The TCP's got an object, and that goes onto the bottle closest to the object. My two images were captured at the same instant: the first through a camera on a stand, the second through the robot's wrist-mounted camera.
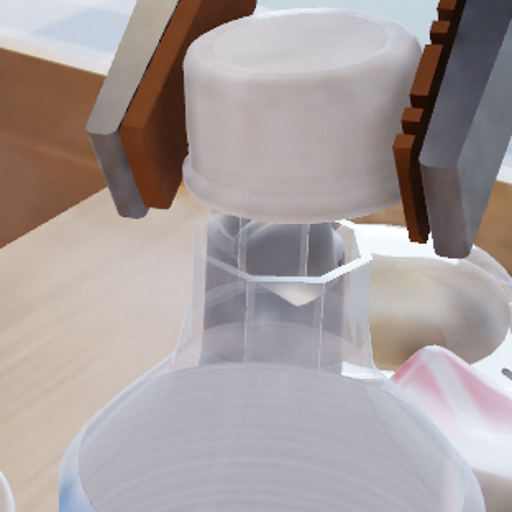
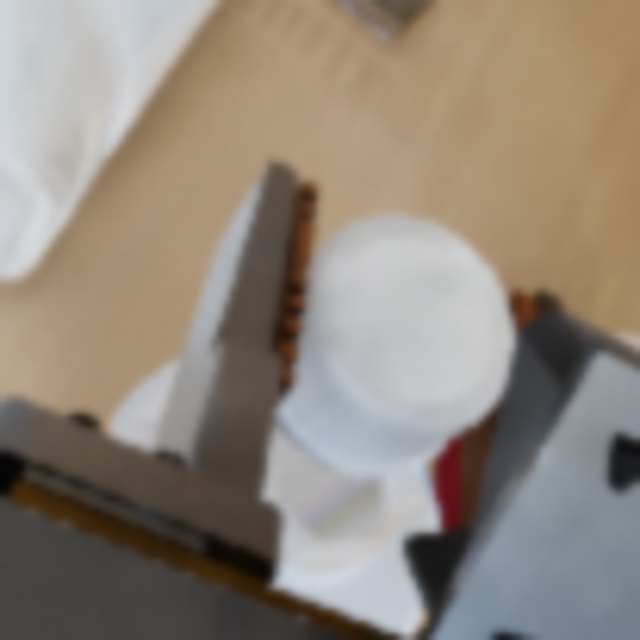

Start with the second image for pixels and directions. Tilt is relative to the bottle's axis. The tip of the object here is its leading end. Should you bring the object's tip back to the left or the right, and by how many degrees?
The right, 6°
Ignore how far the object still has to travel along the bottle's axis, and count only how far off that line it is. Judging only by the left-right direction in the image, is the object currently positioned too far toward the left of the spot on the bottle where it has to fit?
Yes
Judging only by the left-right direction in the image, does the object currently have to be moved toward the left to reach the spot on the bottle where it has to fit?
No
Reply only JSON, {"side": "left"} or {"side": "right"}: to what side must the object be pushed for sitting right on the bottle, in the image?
{"side": "right"}
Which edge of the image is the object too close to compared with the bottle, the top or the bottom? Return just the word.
top
